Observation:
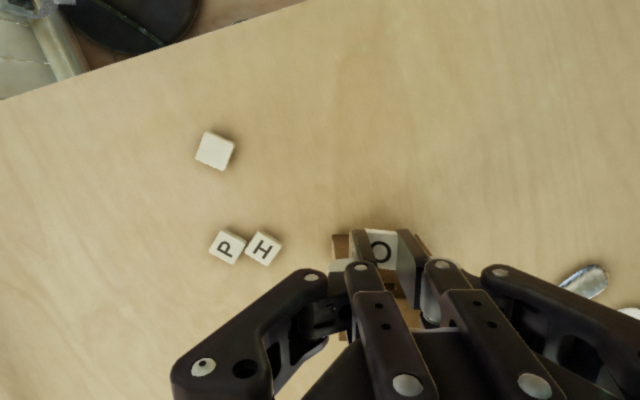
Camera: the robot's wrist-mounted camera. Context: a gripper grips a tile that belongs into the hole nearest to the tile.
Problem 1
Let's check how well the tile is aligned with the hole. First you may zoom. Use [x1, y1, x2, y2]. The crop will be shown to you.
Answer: [340, 220, 440, 320]
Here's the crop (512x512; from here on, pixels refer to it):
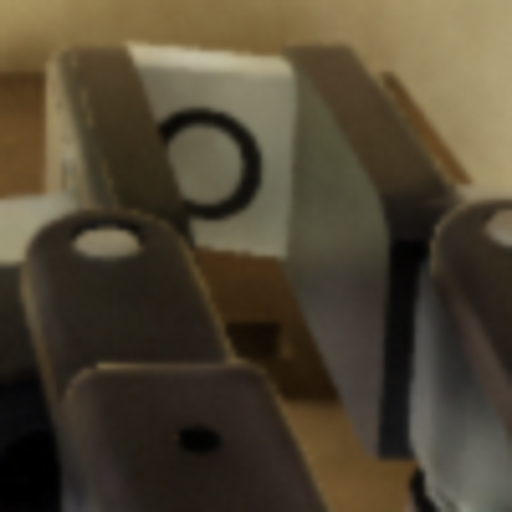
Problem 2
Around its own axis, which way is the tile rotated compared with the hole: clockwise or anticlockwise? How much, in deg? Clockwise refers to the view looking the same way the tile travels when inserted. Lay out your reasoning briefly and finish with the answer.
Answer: Across its leading end, its midline runs from [105, 226] to [300, 251]
Matched to the hole, that would run from [104, 240] to [297, 237]
So it's rolled about 17° clockwise
So: clockwise, 17°
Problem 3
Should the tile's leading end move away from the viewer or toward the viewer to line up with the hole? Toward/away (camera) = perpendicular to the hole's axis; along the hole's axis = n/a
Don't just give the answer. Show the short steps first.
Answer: Leading end at [201, 238], hole at [181, 340]
Gap along the axis ≈ 8.6 mm
Pushed straight in, it lands at [196, 317]
Its miss has a component of 24.6 px away from the viewer
Scale that way ≈ 5.3 px/mm
Offset = 24.6 / 5.3 = 4.6 mm
So: toward
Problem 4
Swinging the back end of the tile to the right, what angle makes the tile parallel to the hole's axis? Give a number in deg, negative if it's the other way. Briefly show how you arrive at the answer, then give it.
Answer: Leading end at [201, 238]
10 mm back along its center line: [205, 144]
If it were straight, that would be at [207, 144]
The difference has a component of 1.5 px to the left
At about 10.67 px/mm, that's 1.5 / 10.67 = 0.1 mm
Its back end leans asin(0.1 / 10) = 1° that way, so its leading end points to the right
So: 1
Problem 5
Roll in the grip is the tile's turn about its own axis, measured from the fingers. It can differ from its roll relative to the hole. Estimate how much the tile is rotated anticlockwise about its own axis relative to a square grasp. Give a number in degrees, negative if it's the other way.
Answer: -17
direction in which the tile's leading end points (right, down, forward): [0.01, 0.95, 0.30]
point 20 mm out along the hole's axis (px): [192, 149]
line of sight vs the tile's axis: 62°
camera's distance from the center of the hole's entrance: 17.9 cm
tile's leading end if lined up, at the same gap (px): [186, 260]
